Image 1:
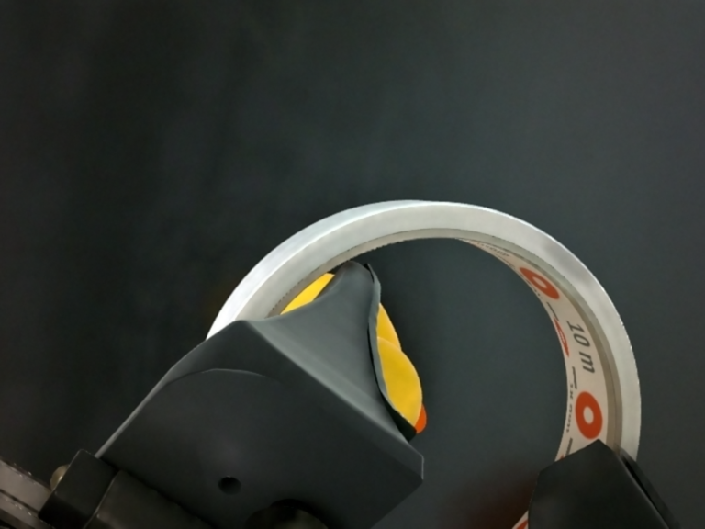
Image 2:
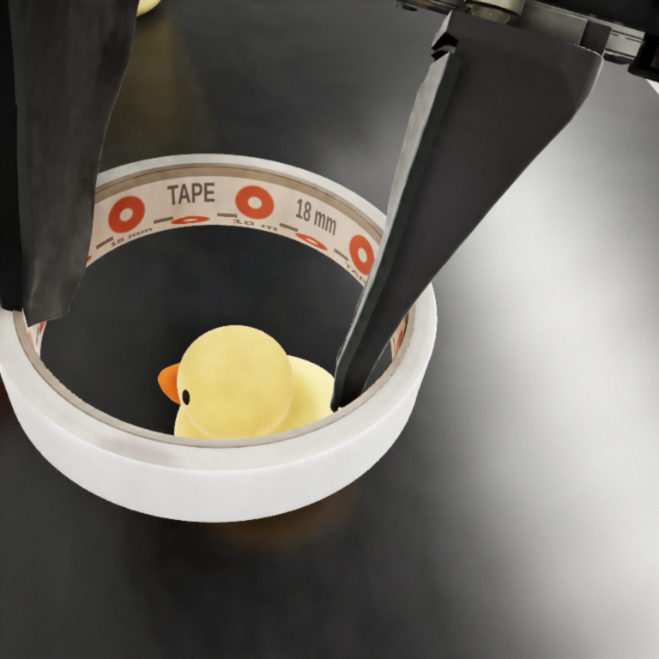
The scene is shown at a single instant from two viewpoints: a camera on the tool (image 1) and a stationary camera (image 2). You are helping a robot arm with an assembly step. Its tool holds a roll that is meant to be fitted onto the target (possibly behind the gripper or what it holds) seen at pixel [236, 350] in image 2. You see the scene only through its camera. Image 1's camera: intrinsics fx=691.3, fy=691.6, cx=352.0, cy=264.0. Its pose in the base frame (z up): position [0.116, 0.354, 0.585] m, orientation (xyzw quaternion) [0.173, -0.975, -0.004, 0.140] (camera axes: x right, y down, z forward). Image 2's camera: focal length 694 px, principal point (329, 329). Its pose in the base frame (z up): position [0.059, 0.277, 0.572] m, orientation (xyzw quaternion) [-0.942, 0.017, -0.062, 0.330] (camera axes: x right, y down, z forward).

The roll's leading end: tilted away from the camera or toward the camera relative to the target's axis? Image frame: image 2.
toward
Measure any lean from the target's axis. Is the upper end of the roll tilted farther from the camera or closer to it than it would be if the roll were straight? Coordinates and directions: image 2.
farther
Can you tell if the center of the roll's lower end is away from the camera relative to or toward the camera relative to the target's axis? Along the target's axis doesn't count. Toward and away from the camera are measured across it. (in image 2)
toward
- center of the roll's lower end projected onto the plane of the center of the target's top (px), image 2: (222, 354)
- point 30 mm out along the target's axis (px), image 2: (236, 258)
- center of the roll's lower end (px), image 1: (405, 412)
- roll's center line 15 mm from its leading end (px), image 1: (429, 437)
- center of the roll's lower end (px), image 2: (221, 337)
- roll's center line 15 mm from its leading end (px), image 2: (222, 289)
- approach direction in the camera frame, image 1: [-0.27, -0.06, 0.96]
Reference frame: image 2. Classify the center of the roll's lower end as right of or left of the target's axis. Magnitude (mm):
left, 3 mm
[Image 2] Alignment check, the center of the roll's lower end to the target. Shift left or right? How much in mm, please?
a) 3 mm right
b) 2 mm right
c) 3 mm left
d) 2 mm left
a
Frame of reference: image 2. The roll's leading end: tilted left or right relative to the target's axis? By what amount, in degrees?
left, 1 deg
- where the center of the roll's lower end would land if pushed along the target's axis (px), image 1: (395, 405)
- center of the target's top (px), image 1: (380, 406)
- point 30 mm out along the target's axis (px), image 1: (433, 449)
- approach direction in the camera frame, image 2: [-0.11, 0.62, 0.77]
